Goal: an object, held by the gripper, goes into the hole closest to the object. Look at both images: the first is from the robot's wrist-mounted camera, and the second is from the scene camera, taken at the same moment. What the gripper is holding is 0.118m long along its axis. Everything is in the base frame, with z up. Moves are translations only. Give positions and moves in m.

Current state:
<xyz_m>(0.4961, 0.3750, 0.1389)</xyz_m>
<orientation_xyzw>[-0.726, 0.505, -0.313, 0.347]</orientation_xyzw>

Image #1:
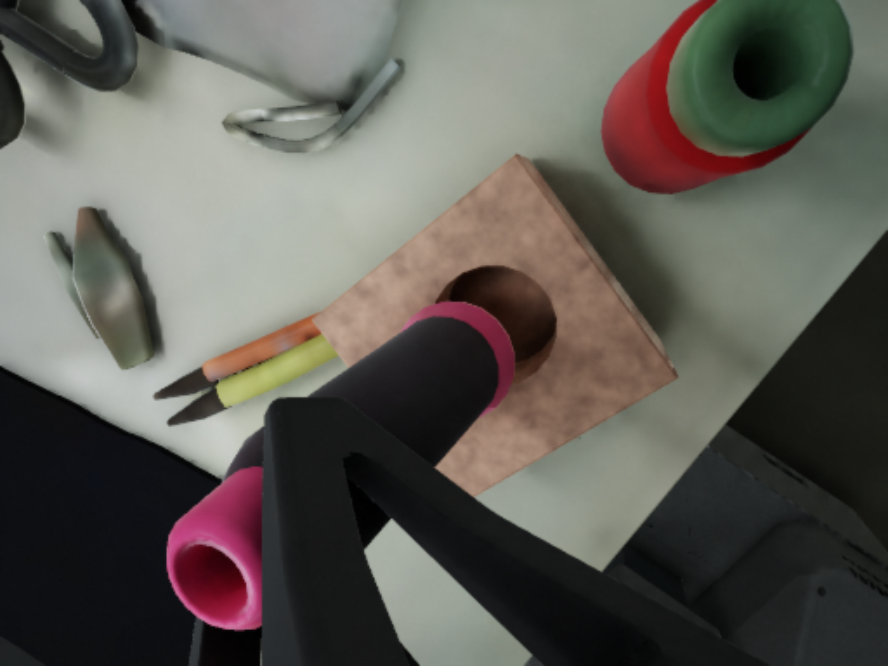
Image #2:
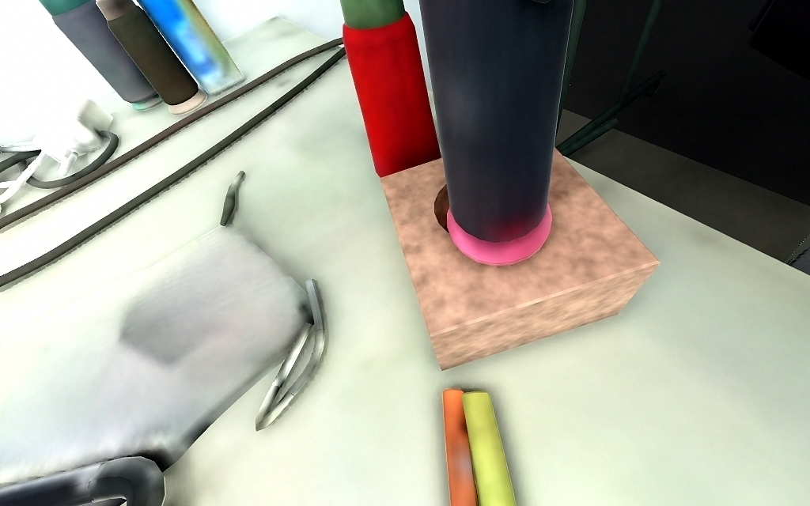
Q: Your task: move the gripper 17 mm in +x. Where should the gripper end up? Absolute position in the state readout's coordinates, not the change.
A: (0.5131, 0.3750, 0.1389)
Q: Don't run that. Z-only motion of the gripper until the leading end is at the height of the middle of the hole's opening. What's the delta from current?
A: (0.0000, 0.0000, -0.0039)
